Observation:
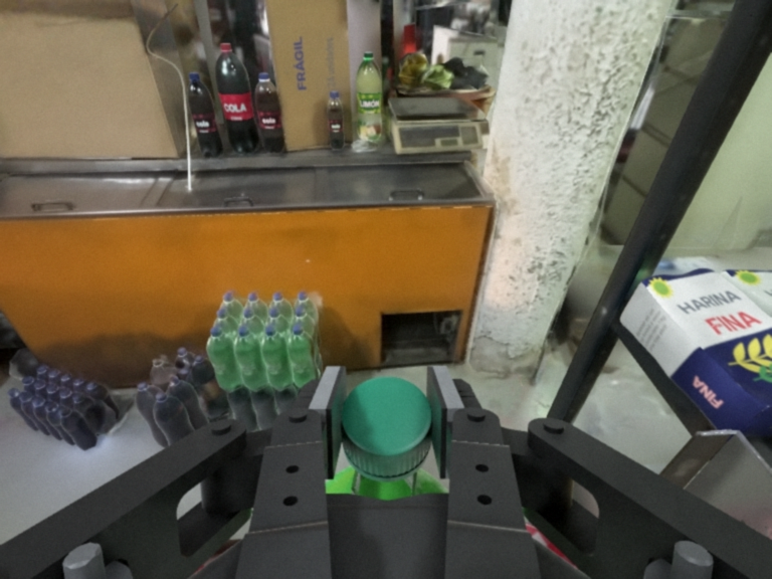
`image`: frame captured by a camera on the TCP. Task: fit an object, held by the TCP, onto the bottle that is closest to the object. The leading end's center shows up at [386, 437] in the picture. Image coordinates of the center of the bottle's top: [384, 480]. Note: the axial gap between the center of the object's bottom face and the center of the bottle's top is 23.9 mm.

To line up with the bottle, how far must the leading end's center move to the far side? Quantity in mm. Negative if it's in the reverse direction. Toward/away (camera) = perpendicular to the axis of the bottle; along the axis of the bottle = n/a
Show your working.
Leading end at [386, 437], bottle at [384, 480]
Gap along the axis ≈ 23.9 mm
Pushed straight on, it lands at [385, 472]
Its miss has a component of 7.4 px to the far side
Scale that way ≈ 2.51 px/mm
Offset = 7.4 / 2.51 = 2.9 mm
=> -2.9

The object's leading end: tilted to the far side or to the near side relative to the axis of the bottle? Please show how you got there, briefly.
Leading end at [386, 437]
10 mm back along its center line: [386, 422]
If it were straight, that would be at [387, 421]
The difference has a component of 1.1 px to the near side
At about 2.55 px/mm, that's 1.1 / 2.55 = 0.4 mm
Its back end leans asin(0.4 / 10) = 2° that way, so its leading end points to the far side
=> Far side

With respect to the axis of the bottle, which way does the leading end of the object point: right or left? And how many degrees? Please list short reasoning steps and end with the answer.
Leading end at [386, 437]
10 mm back along its center line: [386, 422]
If it were straight, that would be at [387, 421]
The difference has a component of 0.5 px left
At about 2.94 px/mm, that's 0.5 / 2.94 = 0.2 mm
Its back end leans asin(0.2 / 10) = 1° that way, so its leading end points right
=> 1° right
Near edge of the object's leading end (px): [385, 482]
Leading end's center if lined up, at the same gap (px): [385, 445]
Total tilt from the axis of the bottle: 3°
